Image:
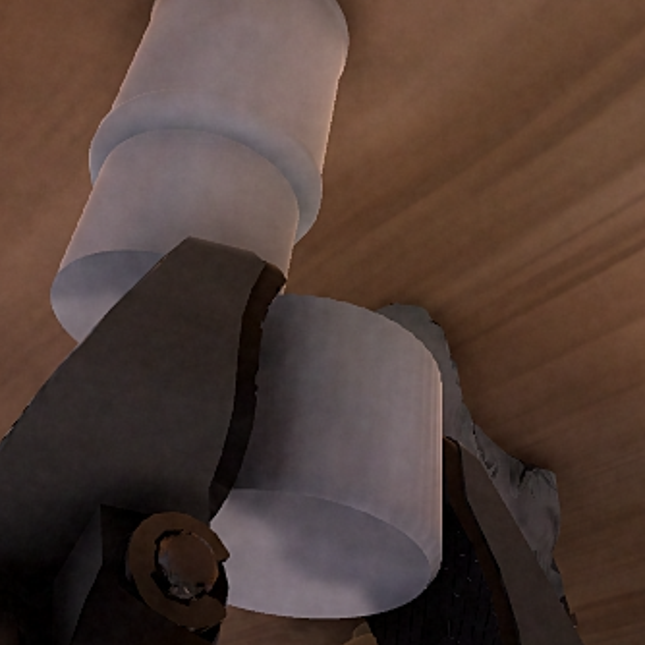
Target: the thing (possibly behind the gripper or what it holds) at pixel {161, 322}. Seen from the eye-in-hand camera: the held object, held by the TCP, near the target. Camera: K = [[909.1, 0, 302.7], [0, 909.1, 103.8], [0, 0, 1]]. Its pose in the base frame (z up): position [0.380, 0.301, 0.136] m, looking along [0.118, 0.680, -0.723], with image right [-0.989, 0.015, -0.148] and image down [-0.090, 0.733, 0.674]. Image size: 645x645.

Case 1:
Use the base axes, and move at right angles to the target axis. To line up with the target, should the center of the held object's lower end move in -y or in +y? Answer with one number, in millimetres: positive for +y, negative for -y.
-1.8

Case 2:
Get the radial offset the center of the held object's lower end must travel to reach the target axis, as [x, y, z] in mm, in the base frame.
[21.0, -1.8, 0.0]

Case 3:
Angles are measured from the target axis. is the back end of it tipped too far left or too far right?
right

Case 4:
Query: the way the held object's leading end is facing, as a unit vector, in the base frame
[0.04, 0.03, -1.00]

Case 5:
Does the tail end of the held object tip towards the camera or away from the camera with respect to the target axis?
towards

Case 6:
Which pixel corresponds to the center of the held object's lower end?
(305, 377)

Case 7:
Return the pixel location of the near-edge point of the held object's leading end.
(332, 298)

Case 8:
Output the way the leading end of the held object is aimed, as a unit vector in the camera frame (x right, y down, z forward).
[0.11, -0.66, 0.75]

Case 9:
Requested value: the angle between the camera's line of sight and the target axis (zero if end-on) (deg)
59°

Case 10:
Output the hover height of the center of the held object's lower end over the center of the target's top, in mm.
4.6 mm

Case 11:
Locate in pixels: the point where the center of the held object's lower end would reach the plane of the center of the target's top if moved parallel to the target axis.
(310, 347)

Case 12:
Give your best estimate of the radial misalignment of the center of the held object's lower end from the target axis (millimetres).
21.1 mm
